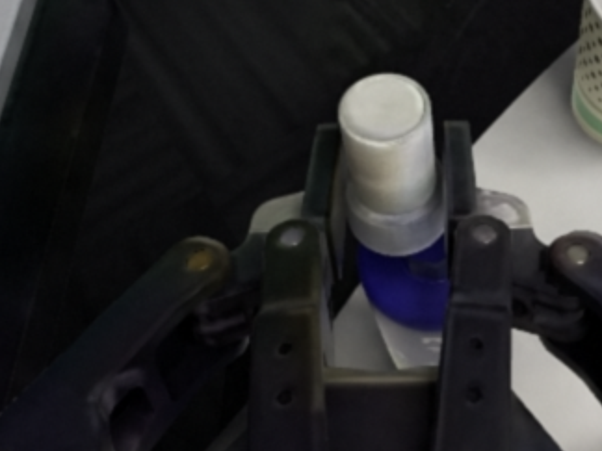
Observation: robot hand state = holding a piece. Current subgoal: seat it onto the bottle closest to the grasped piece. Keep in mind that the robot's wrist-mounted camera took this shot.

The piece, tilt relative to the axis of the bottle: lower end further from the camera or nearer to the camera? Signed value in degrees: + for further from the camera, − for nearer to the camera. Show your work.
If it were straight, the piece would be seen about 23° from end-on
It's seen about 31° from end-on
Its tail end leans 31 - 23 = 8° further from the camera, so its lower end points nearer to the camera
So: -8
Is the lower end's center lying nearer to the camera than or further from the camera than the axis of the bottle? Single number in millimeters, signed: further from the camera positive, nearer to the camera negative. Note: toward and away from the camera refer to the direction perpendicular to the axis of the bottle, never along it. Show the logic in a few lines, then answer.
Lower end at (398, 210), bottle at (430, 232)
Gap along the axis ≈ 21.6 mm
Pushed straight on, it lands at (403, 236)
Its miss has a component of 0.9 px nearer to the camera
Scale that way ≈ 3.04 px/mm
Offset = 0.9 / 3.04 = 0.3 mm
So: -0.3
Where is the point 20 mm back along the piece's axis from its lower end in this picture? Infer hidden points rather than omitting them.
(393, 171)
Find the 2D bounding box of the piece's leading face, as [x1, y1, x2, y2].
[348, 168, 449, 256]
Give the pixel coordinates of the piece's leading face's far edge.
(394, 168)
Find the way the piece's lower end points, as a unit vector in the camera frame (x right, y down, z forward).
[0.06, 0.60, 0.80]
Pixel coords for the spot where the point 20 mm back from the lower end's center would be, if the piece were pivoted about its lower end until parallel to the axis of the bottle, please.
(393, 181)
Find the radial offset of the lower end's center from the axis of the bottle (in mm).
8.5
